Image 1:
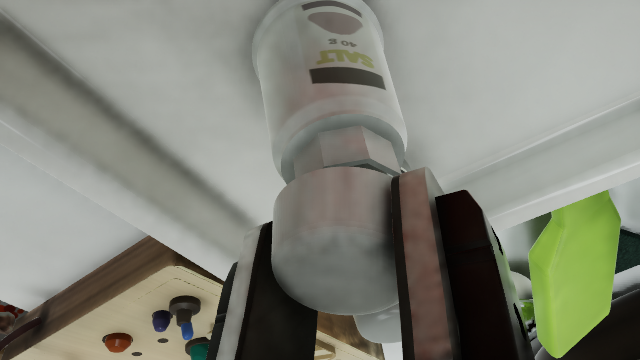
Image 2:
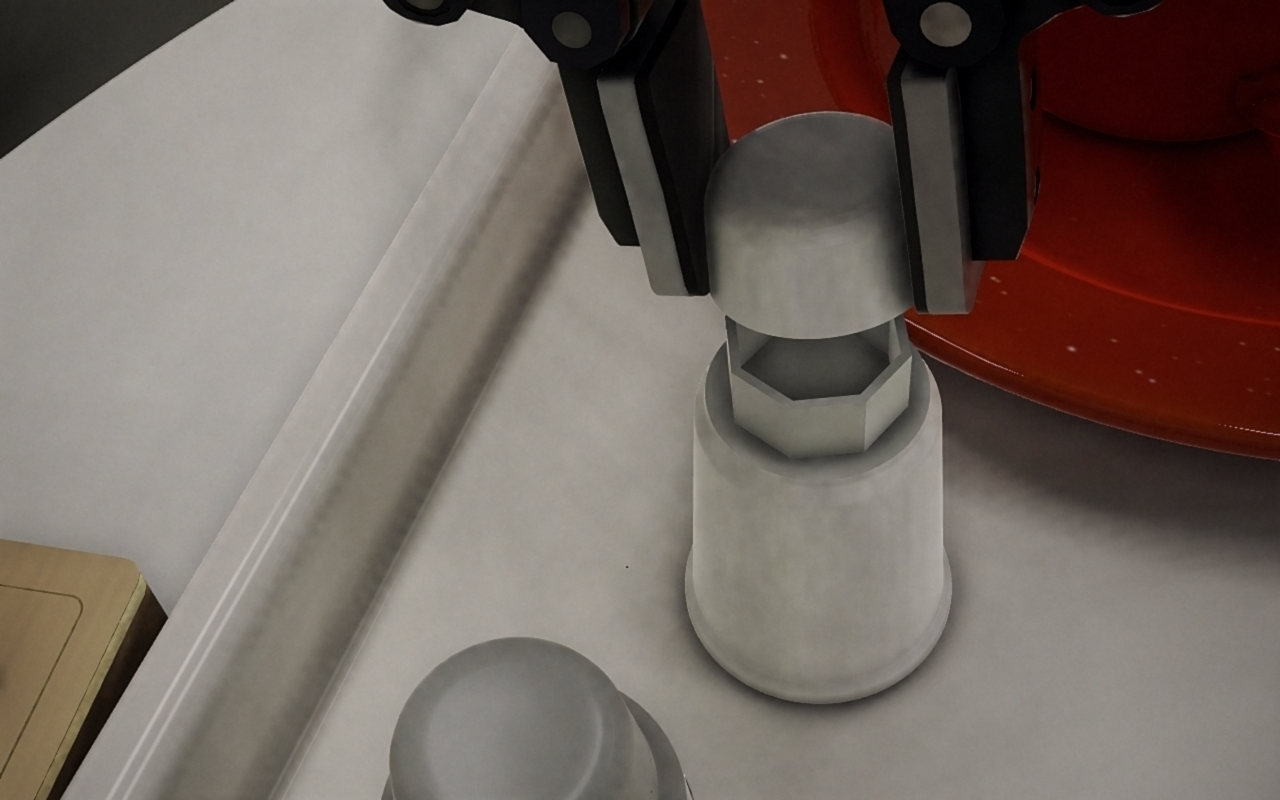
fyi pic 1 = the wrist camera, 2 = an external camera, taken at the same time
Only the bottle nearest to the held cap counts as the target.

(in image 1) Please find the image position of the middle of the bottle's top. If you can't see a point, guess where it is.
(351, 198)
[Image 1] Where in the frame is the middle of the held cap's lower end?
(347, 220)
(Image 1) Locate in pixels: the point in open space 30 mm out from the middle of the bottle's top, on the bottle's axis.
(377, 315)
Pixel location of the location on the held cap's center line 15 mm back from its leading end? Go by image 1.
(344, 281)
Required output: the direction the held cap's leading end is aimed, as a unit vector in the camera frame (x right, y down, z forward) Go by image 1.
[0.08, -0.71, 0.70]
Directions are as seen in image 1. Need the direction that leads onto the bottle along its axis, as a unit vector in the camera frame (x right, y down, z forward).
[-0.12, -0.73, 0.68]
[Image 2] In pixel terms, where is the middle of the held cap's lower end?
(824, 260)
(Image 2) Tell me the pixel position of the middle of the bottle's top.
(816, 335)
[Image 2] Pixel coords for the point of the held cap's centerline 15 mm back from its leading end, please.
(810, 169)
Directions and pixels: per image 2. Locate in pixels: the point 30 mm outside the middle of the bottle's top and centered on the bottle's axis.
(816, 179)
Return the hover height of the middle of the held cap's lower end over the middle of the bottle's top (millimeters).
10 mm
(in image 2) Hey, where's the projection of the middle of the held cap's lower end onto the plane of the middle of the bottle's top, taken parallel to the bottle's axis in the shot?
(824, 308)
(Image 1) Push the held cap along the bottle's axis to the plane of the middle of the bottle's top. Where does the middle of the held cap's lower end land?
(340, 187)
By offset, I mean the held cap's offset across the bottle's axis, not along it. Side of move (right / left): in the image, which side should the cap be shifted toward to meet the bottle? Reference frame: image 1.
Right
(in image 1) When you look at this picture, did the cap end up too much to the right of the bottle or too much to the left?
left
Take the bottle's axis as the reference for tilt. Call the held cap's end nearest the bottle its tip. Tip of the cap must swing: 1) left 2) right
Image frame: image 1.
1
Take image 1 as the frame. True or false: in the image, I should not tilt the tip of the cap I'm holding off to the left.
False
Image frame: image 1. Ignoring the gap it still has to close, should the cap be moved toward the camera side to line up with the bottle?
No
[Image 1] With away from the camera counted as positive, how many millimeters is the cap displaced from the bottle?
-5 mm
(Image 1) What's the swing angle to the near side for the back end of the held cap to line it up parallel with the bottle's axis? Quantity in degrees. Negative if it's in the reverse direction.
-4
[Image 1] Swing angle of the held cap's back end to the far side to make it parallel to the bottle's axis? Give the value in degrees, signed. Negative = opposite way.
4
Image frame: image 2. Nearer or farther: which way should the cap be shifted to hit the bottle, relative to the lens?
Nearer
